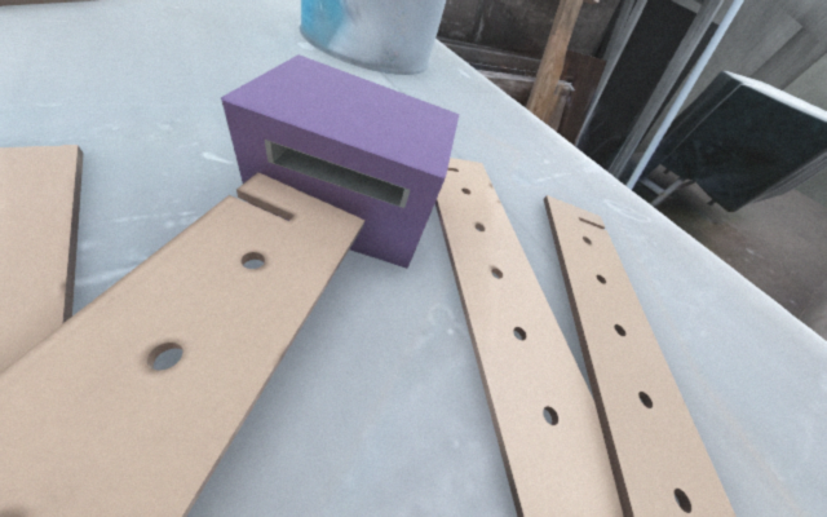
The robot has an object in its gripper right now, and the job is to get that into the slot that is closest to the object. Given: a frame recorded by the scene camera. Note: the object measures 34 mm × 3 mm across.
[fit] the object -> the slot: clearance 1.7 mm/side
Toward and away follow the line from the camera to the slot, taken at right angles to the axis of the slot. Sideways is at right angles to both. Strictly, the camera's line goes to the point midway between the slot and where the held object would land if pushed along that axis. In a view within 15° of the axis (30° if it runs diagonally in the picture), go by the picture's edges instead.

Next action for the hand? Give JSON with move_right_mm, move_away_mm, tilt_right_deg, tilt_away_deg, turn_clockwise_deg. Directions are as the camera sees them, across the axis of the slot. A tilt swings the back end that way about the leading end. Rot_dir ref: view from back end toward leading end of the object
{"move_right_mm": 1.9, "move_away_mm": -12.9, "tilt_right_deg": 4, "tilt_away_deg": -1, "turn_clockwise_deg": -4}

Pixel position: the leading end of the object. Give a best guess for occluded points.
(312, 200)

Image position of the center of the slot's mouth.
(338, 175)

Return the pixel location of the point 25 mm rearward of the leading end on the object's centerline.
(260, 257)

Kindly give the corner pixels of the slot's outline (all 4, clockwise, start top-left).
(270, 141), (404, 188), (399, 206), (273, 162)

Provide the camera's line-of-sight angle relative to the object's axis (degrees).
48.2

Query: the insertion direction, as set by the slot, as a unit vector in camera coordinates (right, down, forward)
[0.19, -0.73, 0.65]

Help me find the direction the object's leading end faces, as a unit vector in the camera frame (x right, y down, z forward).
[0.26, -0.69, 0.67]

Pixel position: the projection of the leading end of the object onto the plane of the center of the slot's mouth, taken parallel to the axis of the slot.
(314, 197)

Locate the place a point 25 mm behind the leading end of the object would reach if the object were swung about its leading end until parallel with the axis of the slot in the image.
(268, 261)

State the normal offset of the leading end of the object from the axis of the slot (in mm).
13
